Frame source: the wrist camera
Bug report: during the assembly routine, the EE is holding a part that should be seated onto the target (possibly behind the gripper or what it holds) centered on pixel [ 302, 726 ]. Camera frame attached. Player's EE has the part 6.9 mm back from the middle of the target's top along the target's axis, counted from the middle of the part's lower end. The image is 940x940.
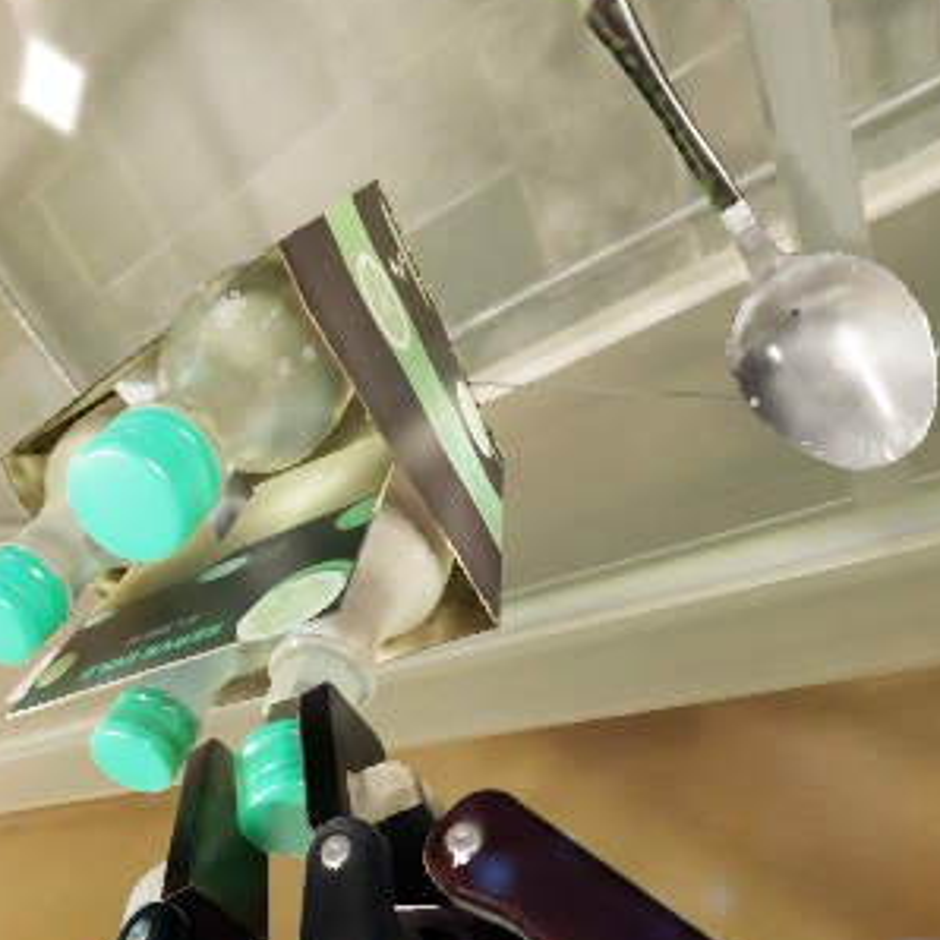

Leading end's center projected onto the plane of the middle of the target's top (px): (301, 733)
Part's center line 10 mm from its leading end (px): (297, 795)
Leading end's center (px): (292, 757)

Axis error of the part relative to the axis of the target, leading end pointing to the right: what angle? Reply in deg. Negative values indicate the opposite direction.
-22

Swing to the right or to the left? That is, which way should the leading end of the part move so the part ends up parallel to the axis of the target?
Right
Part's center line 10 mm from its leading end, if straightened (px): (278, 793)
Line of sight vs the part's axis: 51°

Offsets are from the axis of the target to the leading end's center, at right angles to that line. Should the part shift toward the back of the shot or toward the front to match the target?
Toward the front
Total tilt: 23°
